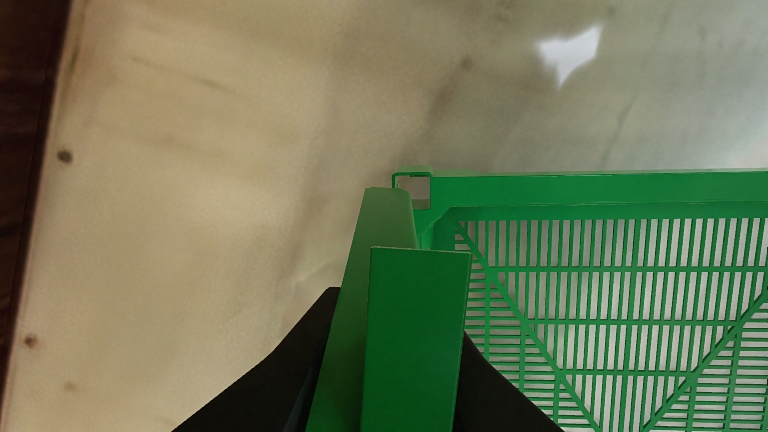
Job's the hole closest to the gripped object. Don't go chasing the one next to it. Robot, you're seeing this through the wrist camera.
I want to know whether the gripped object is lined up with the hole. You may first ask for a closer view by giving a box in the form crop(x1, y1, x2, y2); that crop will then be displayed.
crop(320, 130, 480, 290)
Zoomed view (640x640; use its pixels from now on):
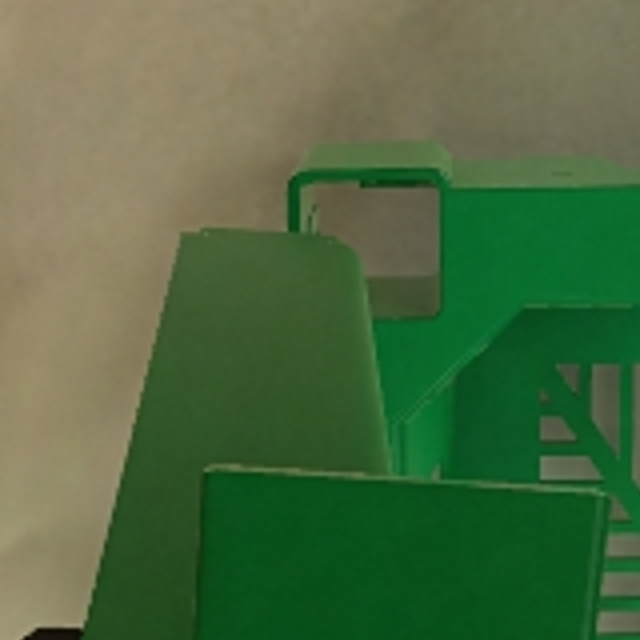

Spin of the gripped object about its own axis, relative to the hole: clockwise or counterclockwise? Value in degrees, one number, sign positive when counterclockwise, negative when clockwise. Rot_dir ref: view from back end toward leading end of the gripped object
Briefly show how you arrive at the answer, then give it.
Across its leading end, its midline runs from (198, 295) to (339, 304)
Matched to the hole, that would run from (198, 301) to (339, 297)
So it's rolled about 6° clockwise
Final answer: -6

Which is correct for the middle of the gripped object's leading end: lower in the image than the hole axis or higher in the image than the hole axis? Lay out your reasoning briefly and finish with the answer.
Leading end at (268, 299), hole at (370, 251)
Gap along the axis ≈ 11.2 mm
Pushed straight in, it lands at (277, 280)
Its miss has a component of 30.8 px toward the bottom of the picture
Scale that way ≈ 8.53 px/mm
Offset = 30.8 / 8.53 = 3.6 mm
Final answer: lower

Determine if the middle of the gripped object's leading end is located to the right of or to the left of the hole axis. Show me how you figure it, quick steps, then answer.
Leading end at (268, 299), hole at (370, 251)
Gap along the axis ≈ 11.2 mm
Pushed straight in, it lands at (277, 280)
Its miss has a component of 93.1 px left
Scale that way ≈ 8.67 px/mm
Offset = 93.1 / 8.67 = 10.7 mm
Final answer: left

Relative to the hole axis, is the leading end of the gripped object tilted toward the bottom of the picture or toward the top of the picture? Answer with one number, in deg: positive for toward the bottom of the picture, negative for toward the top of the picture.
-3

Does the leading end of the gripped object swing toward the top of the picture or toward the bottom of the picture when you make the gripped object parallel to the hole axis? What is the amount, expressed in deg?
down, 3°
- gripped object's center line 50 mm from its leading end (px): (262, 444)
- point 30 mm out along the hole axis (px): (360, 303)
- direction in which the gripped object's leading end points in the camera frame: [0.02, -0.27, 0.96]
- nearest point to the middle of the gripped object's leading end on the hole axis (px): (366, 269)
